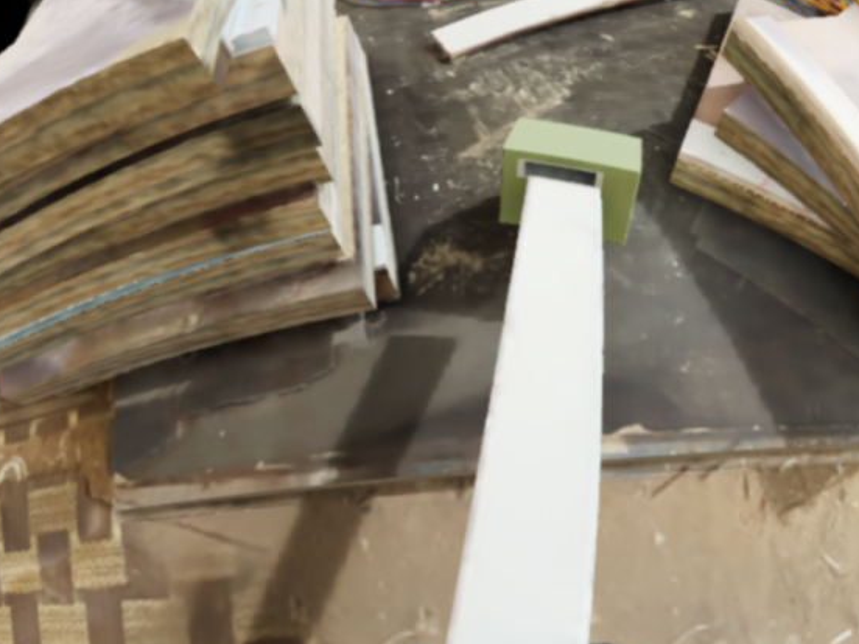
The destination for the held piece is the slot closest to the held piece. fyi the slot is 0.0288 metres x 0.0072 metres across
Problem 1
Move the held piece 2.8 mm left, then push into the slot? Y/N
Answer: No. Tilt the held piece's rear end 4.8° left, pivoting on its leading end. Turn it 2.9° counterclockwise, as seen from its rear end. Then make that move, and push it straight in.

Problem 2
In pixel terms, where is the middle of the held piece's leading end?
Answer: (563, 187)

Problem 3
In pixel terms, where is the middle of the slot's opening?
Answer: (559, 174)

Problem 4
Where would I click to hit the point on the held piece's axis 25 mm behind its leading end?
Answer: (561, 219)

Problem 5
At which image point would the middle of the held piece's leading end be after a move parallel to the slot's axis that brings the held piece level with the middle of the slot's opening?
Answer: (566, 175)
